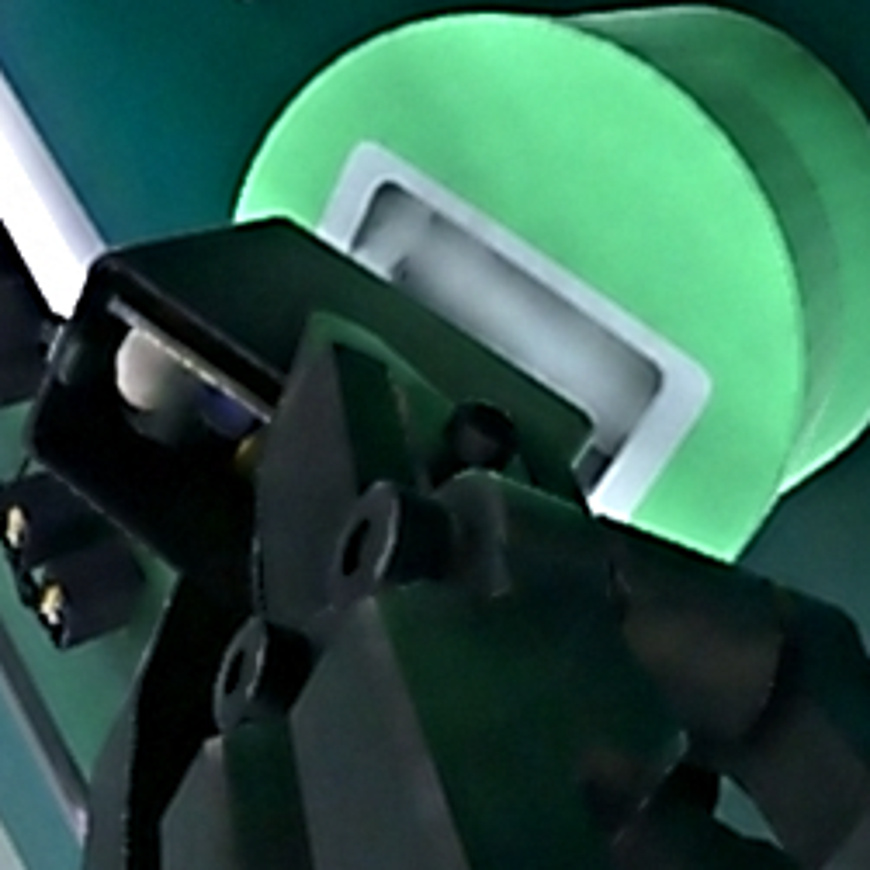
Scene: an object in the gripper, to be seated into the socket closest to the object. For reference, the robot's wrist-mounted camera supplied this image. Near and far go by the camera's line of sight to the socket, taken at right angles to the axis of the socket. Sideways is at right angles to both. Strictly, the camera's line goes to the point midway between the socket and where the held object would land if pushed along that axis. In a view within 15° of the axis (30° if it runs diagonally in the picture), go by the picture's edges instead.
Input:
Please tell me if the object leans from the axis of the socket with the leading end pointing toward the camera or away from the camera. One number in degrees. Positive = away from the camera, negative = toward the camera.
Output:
10.3
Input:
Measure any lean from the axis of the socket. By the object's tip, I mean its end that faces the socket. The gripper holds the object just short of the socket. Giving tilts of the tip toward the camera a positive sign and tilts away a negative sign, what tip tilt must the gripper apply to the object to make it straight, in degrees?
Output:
+10.3°
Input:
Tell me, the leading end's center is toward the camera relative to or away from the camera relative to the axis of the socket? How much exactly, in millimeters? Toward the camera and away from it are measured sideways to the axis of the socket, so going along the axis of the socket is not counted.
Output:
0.0 mm
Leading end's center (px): [388, 394]
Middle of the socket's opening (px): [479, 347]
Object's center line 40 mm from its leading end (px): [237, 488]
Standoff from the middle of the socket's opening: 25.5 mm
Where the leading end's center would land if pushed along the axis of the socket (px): [479, 347]
